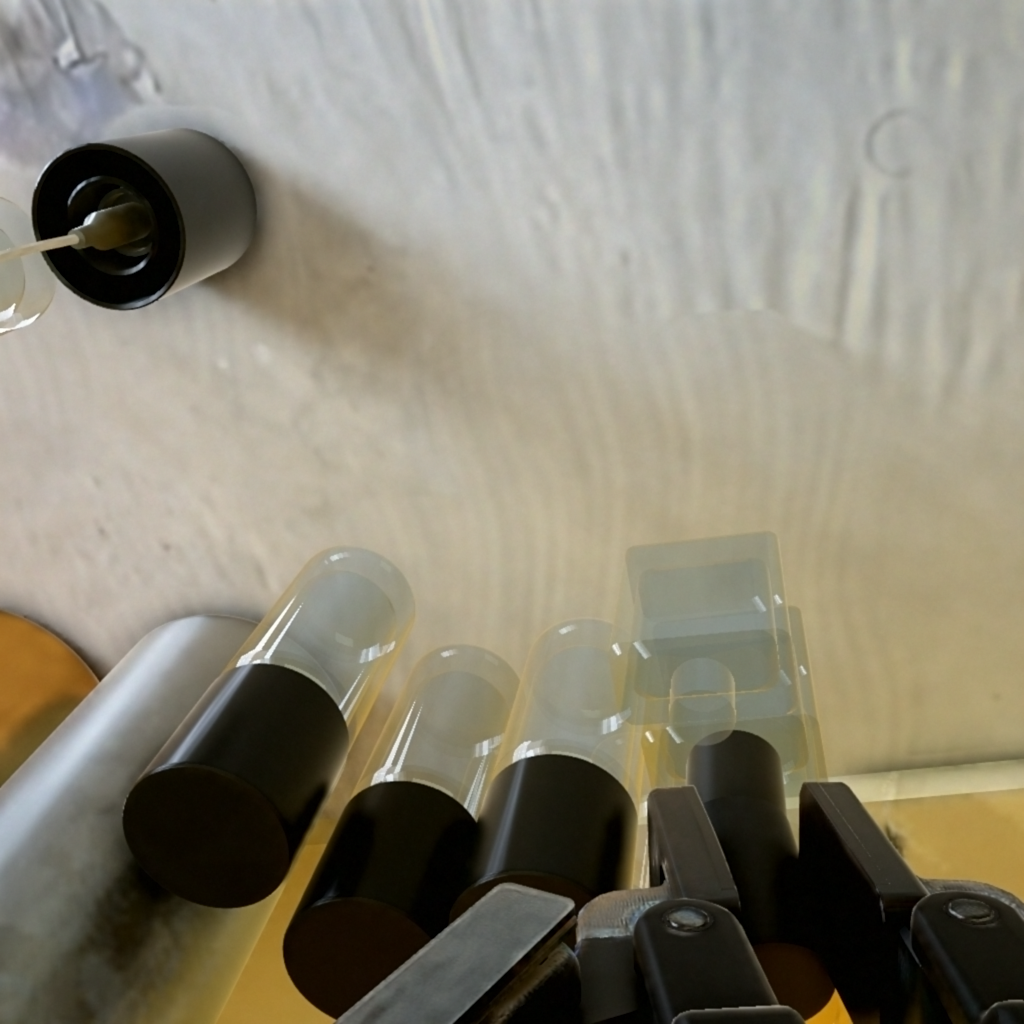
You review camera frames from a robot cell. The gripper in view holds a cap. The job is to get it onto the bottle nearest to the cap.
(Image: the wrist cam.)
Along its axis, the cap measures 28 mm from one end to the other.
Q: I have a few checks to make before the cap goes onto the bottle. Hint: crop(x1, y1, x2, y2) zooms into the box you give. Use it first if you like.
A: crop(410, 524, 910, 1024)
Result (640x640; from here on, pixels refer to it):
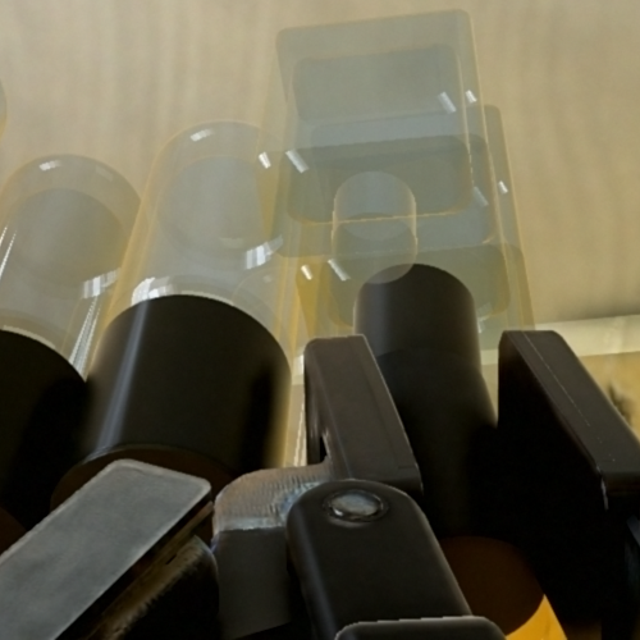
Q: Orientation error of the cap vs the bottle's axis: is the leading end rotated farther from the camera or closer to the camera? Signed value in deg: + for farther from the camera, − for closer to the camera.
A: -7
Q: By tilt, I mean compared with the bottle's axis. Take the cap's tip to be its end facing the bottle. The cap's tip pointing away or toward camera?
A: toward
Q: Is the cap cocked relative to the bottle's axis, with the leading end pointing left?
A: Yes
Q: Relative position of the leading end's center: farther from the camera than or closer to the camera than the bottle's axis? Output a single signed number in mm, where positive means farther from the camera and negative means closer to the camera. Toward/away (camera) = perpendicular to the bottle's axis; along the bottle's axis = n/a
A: 1
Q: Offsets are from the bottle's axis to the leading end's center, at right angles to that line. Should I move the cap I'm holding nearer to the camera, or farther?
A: I should move it nearer.
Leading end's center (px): [411, 405]
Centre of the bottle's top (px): [373, 248]
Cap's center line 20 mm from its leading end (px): [444, 538]
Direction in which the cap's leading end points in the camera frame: [-0.01, -0.49, 0.87]
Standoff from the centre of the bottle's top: 33 mm
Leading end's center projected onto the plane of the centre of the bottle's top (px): [408, 253]
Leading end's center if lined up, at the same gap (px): [371, 398]
